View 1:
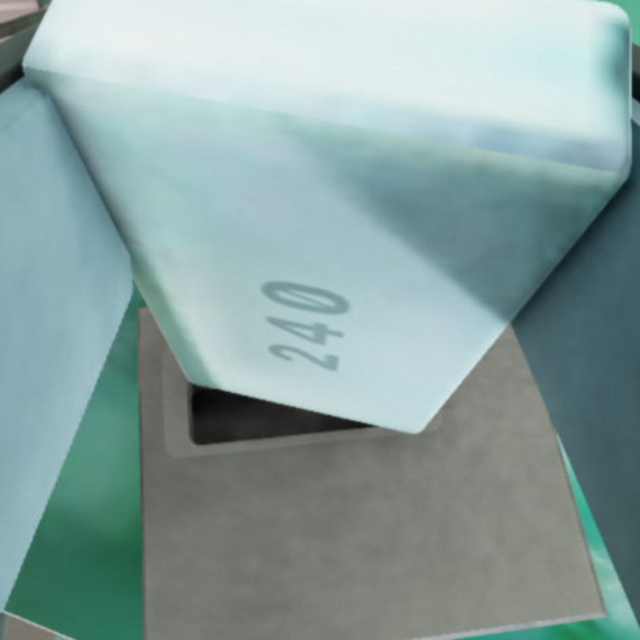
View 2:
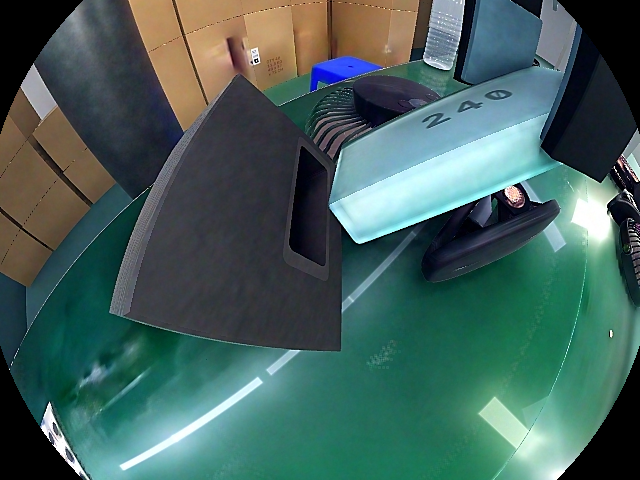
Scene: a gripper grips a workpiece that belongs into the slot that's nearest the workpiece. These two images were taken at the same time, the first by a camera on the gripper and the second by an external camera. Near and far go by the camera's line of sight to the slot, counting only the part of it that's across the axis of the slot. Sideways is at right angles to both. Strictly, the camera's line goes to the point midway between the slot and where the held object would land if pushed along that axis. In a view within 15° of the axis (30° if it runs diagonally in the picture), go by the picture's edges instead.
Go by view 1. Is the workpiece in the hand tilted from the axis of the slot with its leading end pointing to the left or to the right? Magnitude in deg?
5 degrees right
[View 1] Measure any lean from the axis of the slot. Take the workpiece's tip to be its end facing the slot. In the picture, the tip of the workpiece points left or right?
right
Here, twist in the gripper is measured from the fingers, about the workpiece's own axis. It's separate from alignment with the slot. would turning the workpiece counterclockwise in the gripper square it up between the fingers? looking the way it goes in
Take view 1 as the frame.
yes
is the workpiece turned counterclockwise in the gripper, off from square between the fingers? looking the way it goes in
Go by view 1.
no
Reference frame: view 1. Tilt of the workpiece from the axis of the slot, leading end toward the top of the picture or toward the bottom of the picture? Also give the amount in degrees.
0 degrees
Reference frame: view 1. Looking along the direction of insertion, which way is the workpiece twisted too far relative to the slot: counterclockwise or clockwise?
clockwise
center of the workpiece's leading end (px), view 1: (309, 366)
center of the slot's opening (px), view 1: (301, 387)
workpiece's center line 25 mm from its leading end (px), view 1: (311, 322)
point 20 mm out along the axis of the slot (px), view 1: (312, 359)
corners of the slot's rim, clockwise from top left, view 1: (184, 353), (402, 333), (420, 422), (189, 446)
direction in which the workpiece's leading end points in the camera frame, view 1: [0.02, 0.48, 0.88]
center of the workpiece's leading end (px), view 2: (346, 186)
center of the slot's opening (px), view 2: (312, 200)
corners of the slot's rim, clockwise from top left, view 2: (301, 144), (327, 170), (325, 268), (288, 248)
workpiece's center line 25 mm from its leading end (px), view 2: (417, 154)
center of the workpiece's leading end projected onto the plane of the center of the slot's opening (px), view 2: (312, 201)
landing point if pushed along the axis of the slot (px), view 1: (301, 385)
